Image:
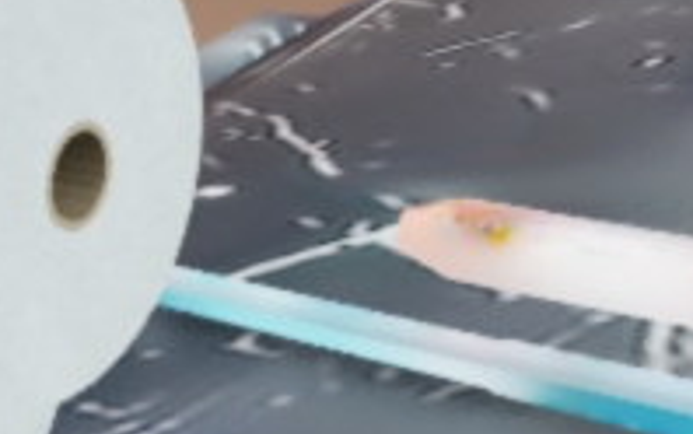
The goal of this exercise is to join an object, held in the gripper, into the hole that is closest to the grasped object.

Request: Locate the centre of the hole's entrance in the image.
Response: (79, 177)
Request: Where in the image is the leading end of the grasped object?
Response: (405, 229)
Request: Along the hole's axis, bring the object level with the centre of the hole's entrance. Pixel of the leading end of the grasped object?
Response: (99, 173)
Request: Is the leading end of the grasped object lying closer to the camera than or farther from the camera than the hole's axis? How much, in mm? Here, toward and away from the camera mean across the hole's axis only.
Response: farther, 4 mm
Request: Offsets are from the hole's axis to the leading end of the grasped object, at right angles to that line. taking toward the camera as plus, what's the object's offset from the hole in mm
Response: -4 mm
